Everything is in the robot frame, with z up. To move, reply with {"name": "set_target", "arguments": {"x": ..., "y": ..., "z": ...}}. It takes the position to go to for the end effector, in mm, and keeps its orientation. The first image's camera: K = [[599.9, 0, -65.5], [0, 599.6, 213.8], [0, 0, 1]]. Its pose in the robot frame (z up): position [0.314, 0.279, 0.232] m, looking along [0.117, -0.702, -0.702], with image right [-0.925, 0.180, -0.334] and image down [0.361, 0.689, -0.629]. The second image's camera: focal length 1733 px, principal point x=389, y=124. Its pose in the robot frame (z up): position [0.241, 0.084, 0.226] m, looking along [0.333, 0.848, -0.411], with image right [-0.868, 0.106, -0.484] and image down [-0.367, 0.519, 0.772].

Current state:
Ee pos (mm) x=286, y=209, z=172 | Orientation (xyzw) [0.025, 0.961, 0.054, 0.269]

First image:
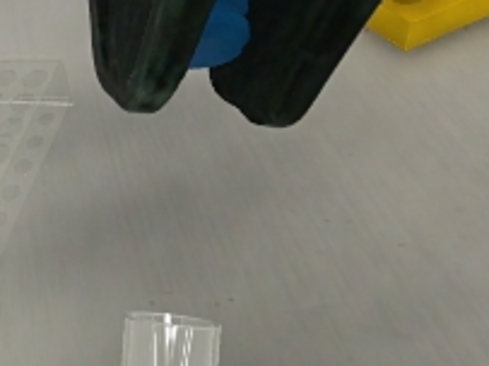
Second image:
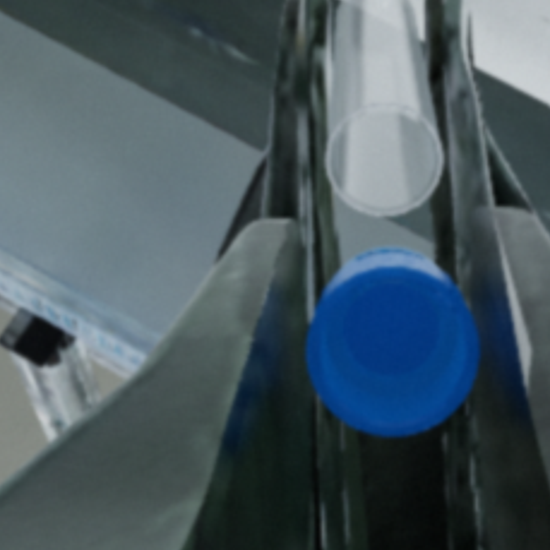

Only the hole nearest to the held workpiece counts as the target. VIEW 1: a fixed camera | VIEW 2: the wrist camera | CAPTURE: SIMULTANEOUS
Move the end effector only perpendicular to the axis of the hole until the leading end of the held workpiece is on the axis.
{"name": "set_target", "arguments": {"x": 287, "y": 207, "z": 170}}
